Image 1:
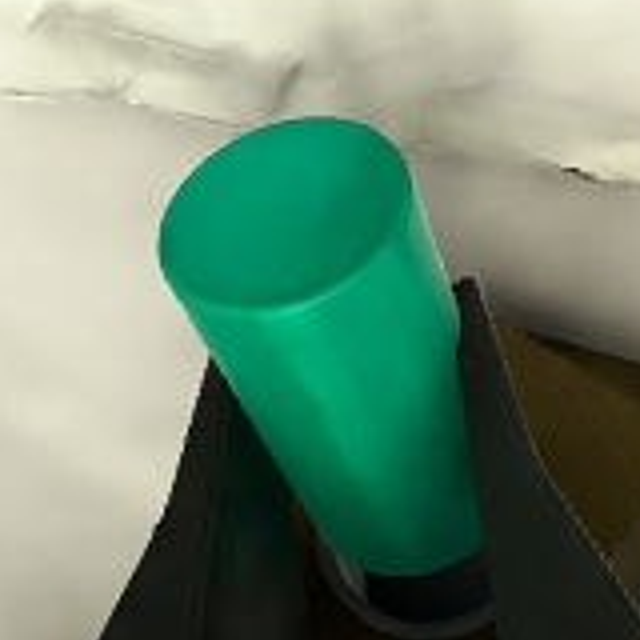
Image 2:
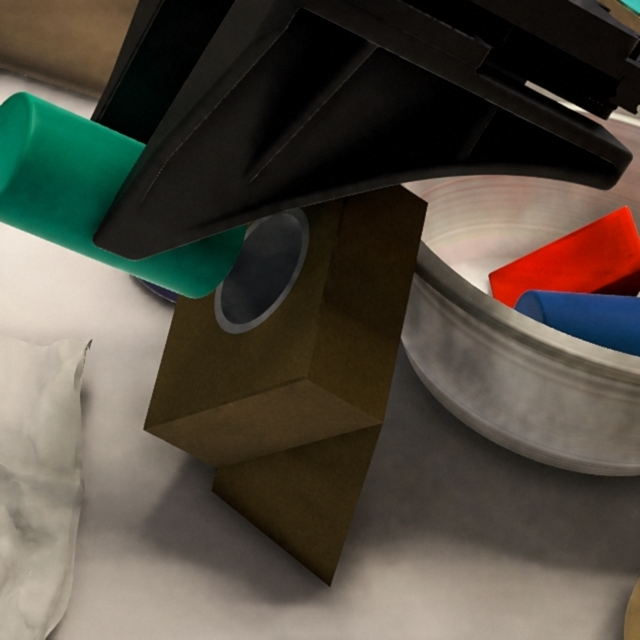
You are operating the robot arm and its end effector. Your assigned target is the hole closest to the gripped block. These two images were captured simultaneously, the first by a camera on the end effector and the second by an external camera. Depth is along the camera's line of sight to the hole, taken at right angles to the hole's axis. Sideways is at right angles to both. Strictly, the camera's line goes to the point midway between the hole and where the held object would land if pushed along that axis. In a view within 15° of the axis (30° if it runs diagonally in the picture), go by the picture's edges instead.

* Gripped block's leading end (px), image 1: (410, 484)
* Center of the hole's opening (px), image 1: (427, 525)
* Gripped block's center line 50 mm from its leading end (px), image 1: (304, 264)
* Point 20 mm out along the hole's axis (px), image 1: (399, 471)
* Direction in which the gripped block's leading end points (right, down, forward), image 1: [0.34, 0.62, 0.70]
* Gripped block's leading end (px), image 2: (214, 242)
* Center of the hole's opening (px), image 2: (260, 268)
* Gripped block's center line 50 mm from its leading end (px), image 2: (35, 166)
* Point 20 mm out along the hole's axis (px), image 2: (198, 231)
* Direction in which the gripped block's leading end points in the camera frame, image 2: [0.79, 0.32, 0.52]
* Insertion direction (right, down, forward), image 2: [0.73, 0.43, 0.52]
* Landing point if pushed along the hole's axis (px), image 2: (259, 268)
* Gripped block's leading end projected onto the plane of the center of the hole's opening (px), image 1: (430, 522)

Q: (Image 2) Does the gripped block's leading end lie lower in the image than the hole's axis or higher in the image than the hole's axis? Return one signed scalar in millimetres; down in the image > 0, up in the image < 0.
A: 0.2

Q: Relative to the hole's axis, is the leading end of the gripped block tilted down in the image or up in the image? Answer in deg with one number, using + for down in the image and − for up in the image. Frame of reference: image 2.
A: -7

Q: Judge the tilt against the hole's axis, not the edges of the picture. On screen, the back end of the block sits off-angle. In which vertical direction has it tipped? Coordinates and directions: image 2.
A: Down

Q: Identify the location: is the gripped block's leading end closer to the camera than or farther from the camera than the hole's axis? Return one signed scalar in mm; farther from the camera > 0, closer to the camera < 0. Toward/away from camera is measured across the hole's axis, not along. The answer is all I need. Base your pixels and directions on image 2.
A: 0.5

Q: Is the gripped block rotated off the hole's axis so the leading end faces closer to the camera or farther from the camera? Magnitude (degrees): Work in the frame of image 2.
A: 0 degrees

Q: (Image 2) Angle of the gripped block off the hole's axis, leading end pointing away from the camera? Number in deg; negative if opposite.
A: 0
